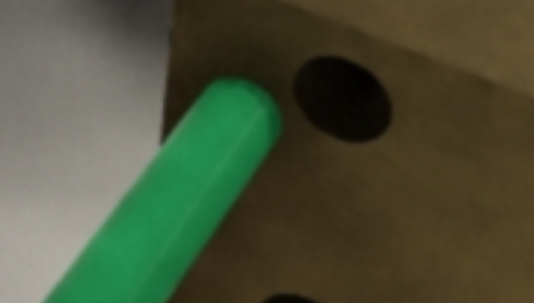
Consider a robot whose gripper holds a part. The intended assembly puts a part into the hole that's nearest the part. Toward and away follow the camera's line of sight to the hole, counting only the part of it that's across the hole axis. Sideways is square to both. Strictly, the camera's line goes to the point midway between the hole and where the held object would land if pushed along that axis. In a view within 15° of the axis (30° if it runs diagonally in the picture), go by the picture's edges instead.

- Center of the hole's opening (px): (342, 100)
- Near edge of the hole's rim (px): (366, 68)
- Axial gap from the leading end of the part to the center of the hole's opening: 3 mm
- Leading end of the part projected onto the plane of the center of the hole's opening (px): (255, 95)

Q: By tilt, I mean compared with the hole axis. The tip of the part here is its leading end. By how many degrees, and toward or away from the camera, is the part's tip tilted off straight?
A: 6 degrees, away from the camera.

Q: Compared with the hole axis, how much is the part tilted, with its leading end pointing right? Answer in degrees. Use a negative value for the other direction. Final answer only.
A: -1

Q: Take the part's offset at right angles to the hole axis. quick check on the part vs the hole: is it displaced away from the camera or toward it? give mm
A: away from the camera, 6 mm

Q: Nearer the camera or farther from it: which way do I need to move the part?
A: Nearer the camera.

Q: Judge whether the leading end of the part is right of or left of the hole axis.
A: Left

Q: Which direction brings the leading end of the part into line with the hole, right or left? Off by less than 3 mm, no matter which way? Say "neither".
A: Right
